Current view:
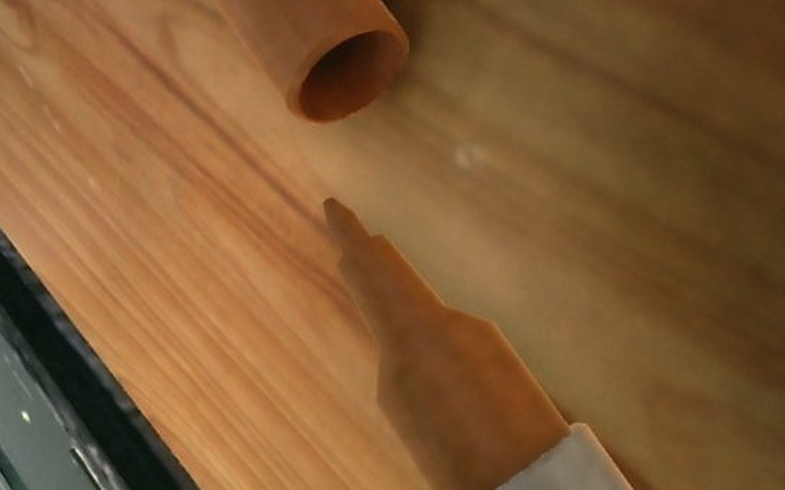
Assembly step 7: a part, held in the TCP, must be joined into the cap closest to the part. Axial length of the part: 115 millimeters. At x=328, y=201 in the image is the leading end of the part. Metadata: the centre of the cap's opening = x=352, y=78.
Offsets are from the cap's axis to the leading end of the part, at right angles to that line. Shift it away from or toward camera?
Away
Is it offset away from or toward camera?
Toward
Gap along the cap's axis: 10.8 mm
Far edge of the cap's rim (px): x=366, y=105
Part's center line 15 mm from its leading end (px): x=436, y=362
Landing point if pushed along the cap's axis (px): x=258, y=97
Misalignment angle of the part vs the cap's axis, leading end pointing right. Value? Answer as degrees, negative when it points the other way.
0
